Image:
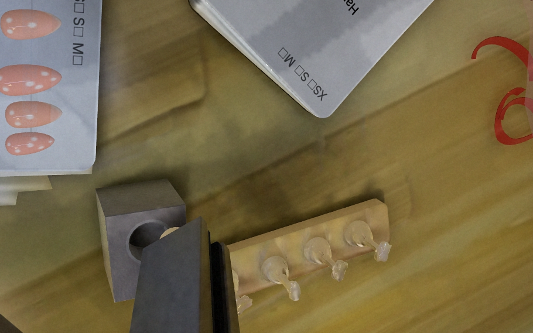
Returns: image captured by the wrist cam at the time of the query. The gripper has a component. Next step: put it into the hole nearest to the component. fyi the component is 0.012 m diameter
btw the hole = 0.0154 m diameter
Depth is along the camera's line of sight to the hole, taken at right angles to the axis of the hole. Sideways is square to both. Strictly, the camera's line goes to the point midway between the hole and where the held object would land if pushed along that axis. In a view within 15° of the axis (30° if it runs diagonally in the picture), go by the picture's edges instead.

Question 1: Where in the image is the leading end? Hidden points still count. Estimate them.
(174, 243)
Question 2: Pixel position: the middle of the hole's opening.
(150, 242)
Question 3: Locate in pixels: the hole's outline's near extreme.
(141, 224)
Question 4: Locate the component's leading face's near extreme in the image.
(166, 229)
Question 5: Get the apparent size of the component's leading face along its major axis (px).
35 px
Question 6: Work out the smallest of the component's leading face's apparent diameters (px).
30 px
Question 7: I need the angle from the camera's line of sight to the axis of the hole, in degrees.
25.6°
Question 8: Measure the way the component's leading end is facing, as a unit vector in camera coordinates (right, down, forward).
[-0.50, -0.18, 0.85]
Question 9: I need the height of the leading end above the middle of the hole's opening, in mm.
9.8 mm
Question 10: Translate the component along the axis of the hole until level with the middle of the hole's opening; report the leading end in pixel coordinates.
(167, 233)
